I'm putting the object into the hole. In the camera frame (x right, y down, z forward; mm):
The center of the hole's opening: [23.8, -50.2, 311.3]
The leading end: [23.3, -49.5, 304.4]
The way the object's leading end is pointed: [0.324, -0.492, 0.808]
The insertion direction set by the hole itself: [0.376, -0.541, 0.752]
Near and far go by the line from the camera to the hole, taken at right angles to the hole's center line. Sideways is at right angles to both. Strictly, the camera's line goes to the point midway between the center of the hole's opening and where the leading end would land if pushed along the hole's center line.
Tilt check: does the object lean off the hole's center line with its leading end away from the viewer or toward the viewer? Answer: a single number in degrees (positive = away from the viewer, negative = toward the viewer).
5
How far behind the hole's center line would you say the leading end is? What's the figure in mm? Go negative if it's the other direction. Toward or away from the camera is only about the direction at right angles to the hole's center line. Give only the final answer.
-3.9
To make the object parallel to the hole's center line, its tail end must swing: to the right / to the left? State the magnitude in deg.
left, 1°
